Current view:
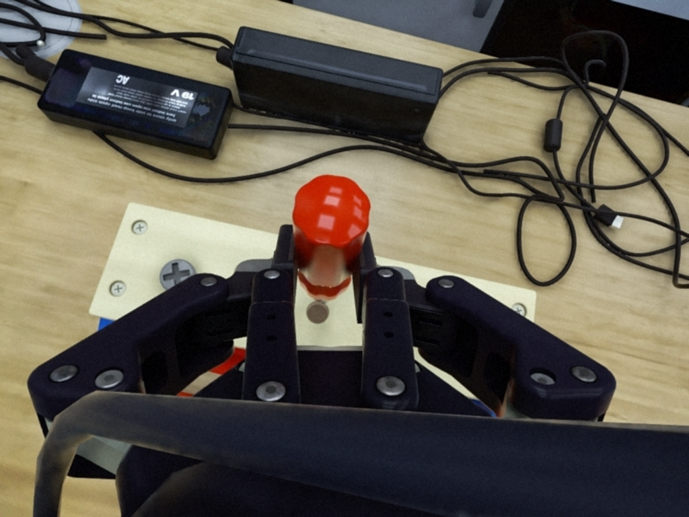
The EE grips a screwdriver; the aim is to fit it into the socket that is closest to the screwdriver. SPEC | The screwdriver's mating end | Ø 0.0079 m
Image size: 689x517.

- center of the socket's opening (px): [317, 312]
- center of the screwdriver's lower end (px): [322, 299]
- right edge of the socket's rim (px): [328, 312]
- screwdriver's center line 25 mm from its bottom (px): [323, 288]
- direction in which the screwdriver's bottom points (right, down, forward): [-0.07, 0.30, 0.95]
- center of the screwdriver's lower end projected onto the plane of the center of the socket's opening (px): [322, 299]
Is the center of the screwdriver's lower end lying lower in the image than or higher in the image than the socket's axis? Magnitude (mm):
7.1 mm higher
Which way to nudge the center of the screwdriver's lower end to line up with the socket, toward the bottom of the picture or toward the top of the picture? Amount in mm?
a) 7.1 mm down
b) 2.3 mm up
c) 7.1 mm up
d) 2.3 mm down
a
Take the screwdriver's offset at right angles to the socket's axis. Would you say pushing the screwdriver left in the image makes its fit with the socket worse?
No
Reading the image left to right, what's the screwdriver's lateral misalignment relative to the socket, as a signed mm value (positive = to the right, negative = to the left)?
+2.5 mm
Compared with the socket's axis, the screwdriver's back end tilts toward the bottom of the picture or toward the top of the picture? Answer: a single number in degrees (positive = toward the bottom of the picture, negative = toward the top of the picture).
-1
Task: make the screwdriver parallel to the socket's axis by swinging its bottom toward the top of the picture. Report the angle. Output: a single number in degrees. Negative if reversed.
1
